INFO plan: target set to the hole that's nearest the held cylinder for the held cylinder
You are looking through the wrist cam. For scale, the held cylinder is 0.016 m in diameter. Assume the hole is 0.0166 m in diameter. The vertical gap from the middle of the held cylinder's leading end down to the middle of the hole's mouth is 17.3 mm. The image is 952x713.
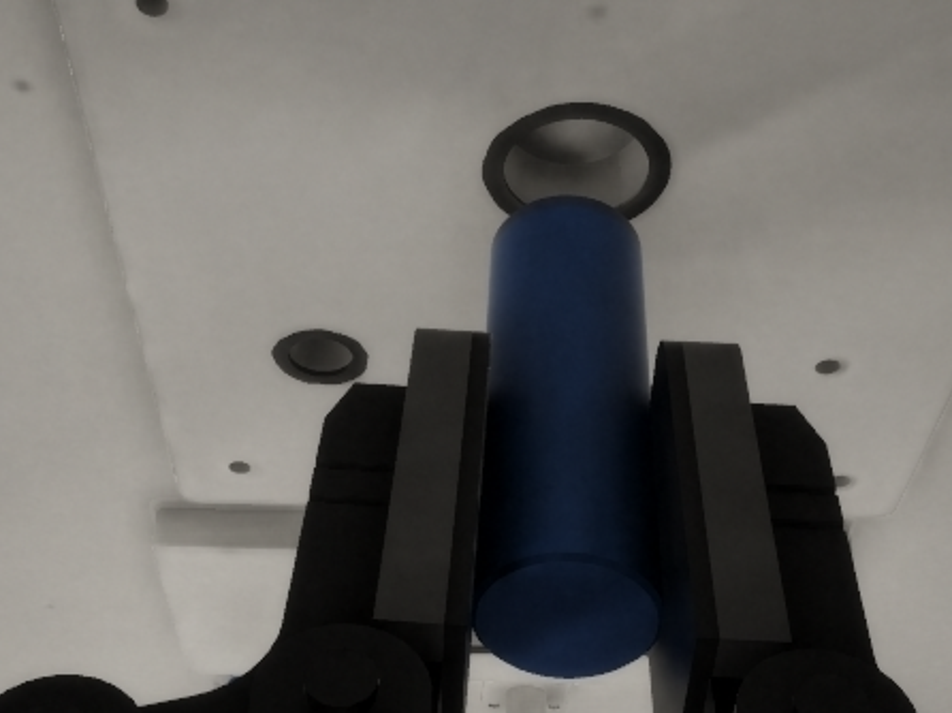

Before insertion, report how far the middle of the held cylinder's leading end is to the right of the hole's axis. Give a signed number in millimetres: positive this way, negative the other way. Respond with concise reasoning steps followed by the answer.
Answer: Leading end at [565, 254], hole at [576, 171]
Gap along the axis ≈ 17.3 mm
Pushed straight in, it lands at [562, 136]
Its miss has a component of 12.6 px to the left
Scale that way ≈ 8.81 px/mm
Offset = 12.6 / 8.81 = 1.4 mm
So: -1.4

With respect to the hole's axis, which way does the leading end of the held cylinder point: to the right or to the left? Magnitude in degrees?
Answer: Right, 1°

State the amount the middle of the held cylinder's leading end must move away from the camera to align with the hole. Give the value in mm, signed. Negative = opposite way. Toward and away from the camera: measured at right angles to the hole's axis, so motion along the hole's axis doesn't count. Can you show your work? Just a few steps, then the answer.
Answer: Leading end at [565, 254], hole at [576, 171]
Gap along the axis ≈ 17.3 mm
Pushed straight in, it lands at [562, 136]
Its miss has a component of 35.5 px nearer to the camera
Scale that way ≈ 6.12 px/mm
Offset = 35.5 / 6.12 = 5.8 mm
So: 5.8

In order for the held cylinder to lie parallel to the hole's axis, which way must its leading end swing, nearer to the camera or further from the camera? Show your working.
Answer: If it were straight, the held cylinder would be seen about 50° from end-on
It's seen about 37° from end-on
Its rear end leans 50 - 37 = 13° nearer to the camera, so its leading end points further from the camera
So: Nearer

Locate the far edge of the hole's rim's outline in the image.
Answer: [577, 219]

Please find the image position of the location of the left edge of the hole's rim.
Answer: [503, 174]

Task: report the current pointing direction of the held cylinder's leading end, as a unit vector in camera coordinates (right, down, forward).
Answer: [0.06, -0.67, 0.74]

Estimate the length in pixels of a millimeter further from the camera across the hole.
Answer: 6.0

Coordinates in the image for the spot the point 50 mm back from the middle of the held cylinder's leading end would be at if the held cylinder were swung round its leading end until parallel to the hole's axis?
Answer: [578, 692]

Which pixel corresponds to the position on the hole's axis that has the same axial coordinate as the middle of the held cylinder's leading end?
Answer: [580, 287]

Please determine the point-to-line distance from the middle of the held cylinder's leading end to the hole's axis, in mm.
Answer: 6.0 mm

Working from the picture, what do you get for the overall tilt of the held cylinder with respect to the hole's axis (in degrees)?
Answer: 13°
